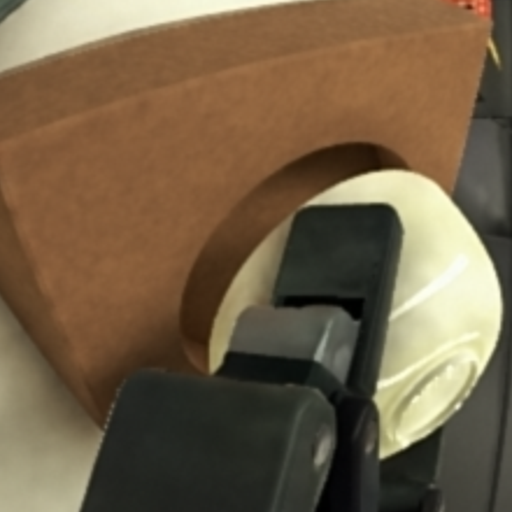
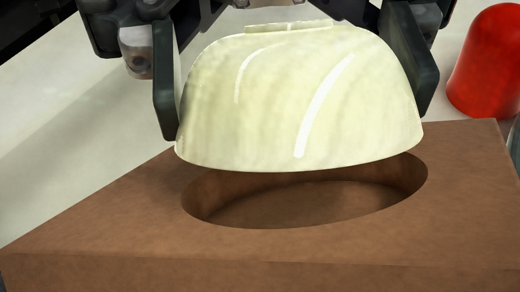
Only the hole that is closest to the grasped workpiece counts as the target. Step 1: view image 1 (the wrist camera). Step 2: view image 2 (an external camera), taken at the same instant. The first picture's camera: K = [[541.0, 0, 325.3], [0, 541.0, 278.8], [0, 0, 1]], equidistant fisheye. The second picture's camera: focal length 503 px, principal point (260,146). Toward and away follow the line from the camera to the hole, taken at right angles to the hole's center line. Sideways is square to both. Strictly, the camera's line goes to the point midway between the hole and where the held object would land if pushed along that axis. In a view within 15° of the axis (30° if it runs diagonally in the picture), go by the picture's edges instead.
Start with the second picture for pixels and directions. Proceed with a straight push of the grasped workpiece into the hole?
No. Swing the grasped workpiece's rear end 4 deg left, pivoting on its leading end. Then slide it straight in.
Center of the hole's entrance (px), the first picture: (312,275)
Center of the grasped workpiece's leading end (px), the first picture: (344,306)
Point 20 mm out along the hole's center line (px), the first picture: (355,321)
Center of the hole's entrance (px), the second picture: (300,177)
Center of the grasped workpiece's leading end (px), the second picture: (296,137)
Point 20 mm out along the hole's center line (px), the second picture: (292,121)
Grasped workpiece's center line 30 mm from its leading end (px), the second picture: (289,47)
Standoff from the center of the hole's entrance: 1.47 cm
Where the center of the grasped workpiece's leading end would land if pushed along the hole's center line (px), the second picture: (301,177)
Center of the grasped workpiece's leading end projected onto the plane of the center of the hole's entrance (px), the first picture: (312,274)
